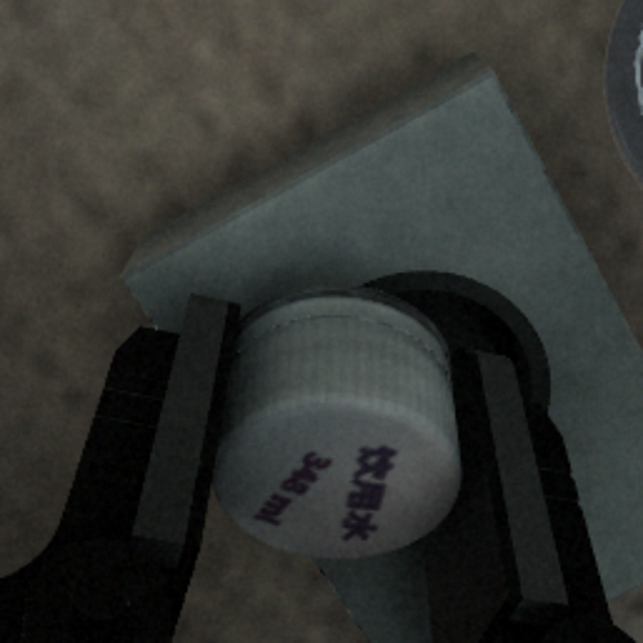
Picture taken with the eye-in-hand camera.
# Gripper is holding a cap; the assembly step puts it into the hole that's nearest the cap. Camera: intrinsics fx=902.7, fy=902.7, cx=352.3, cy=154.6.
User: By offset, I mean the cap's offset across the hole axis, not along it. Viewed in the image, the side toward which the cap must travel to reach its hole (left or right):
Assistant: Right
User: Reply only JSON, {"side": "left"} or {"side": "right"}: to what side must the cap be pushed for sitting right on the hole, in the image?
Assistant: {"side": "right"}
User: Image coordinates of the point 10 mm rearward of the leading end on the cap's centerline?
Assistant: [334, 428]
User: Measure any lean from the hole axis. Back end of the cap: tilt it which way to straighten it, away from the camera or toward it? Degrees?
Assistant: Toward the camera, 18°
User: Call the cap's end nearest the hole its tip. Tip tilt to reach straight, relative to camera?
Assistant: 18° away from the camera.
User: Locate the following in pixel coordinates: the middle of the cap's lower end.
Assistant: [336, 370]
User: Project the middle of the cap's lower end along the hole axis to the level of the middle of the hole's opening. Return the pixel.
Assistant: [335, 344]
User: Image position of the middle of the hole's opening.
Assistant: [420, 394]
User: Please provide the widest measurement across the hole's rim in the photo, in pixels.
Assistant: 224
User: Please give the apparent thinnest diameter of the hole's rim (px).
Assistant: 201
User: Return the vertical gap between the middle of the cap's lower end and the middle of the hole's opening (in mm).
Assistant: 7.8
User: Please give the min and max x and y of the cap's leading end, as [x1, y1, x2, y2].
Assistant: [221, 283, 450, 445]
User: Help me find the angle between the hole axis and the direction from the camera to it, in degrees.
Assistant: 30
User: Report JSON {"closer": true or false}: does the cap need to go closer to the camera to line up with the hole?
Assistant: {"closer": false}
